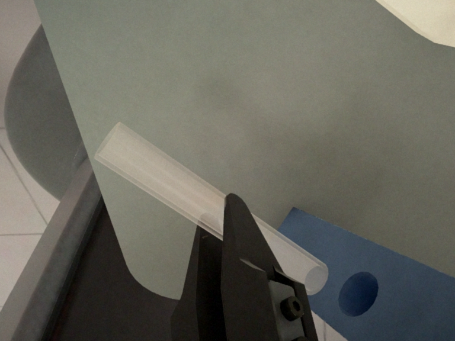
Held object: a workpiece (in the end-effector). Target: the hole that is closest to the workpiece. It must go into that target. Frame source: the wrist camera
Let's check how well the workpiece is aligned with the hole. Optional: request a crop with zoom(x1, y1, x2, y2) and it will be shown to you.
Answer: zoom(250, 191, 400, 341)
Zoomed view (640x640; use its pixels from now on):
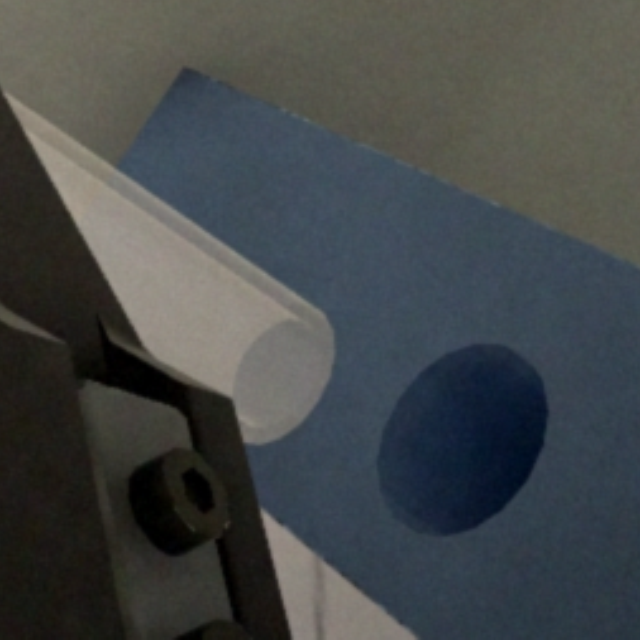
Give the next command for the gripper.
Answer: Shift the workpiece 0.45 cm up in the image and 0.57 cm towards the camera. Then push it straight in.
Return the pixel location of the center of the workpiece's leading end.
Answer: [275, 372]
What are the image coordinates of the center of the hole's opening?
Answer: [459, 437]
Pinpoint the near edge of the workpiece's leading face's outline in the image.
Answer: [317, 403]
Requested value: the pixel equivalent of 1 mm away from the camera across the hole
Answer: 8.6
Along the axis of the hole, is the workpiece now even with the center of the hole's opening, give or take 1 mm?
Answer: no
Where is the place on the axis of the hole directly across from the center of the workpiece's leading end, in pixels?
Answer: [342, 353]
